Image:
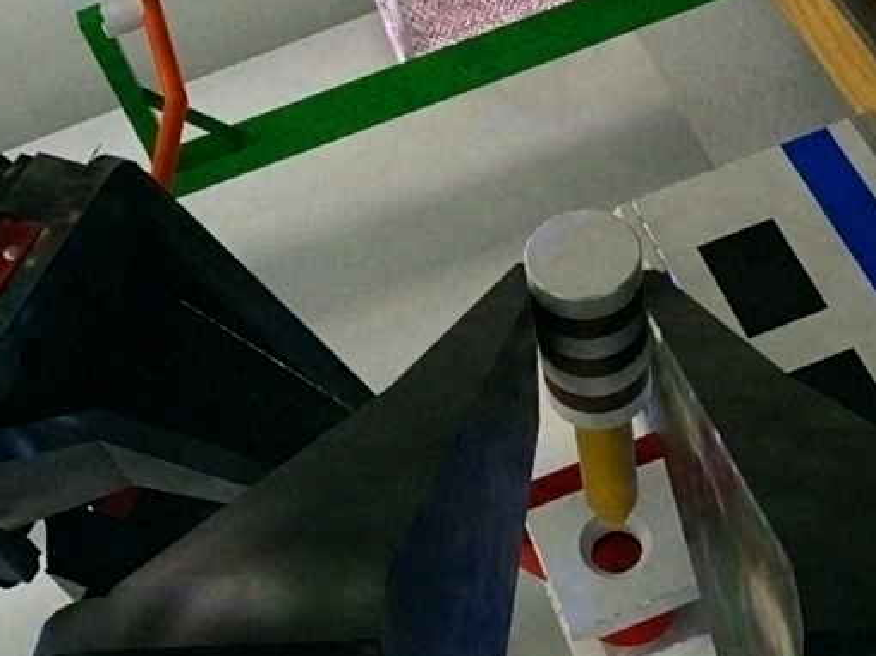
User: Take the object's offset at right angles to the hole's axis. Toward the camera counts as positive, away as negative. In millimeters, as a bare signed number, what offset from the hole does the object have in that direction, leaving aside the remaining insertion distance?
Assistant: 2.7
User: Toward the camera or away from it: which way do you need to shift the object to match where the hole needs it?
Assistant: Away
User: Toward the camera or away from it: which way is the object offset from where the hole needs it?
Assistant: Toward
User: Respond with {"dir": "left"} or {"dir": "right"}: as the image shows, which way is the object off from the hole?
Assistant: {"dir": "right"}
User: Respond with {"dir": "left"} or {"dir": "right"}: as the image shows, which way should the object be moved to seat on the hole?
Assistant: {"dir": "left"}
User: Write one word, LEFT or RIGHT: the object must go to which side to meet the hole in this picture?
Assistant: LEFT
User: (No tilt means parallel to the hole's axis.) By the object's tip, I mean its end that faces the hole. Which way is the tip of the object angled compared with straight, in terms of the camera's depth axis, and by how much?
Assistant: Toward the camera, 3°
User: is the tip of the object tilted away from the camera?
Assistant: no
